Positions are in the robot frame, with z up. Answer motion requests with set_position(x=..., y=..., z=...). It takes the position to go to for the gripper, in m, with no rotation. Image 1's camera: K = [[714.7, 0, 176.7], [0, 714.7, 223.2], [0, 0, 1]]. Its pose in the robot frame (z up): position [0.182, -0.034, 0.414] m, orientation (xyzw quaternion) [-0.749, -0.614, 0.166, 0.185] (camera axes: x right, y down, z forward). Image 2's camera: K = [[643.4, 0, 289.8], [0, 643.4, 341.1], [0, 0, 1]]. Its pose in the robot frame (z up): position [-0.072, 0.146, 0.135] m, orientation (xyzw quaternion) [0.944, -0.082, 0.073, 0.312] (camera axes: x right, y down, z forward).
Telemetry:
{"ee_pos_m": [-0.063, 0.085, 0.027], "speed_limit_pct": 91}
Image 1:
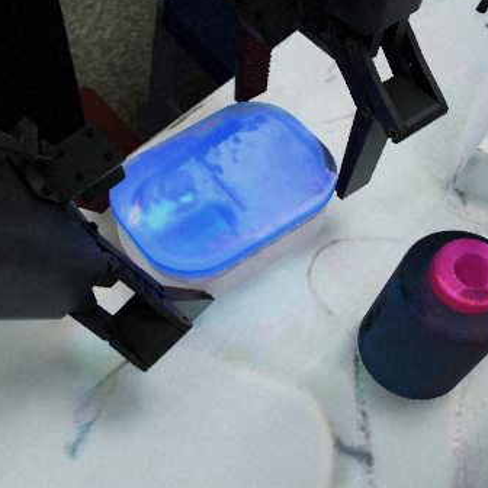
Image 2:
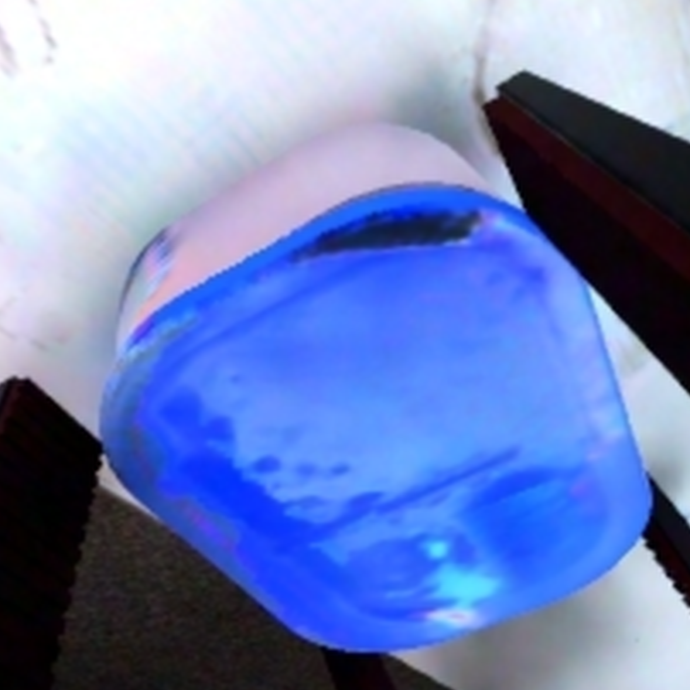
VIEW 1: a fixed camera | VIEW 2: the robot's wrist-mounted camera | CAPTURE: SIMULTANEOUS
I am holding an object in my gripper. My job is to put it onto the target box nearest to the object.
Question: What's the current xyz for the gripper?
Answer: [-0.063, 0.085, 0.027]
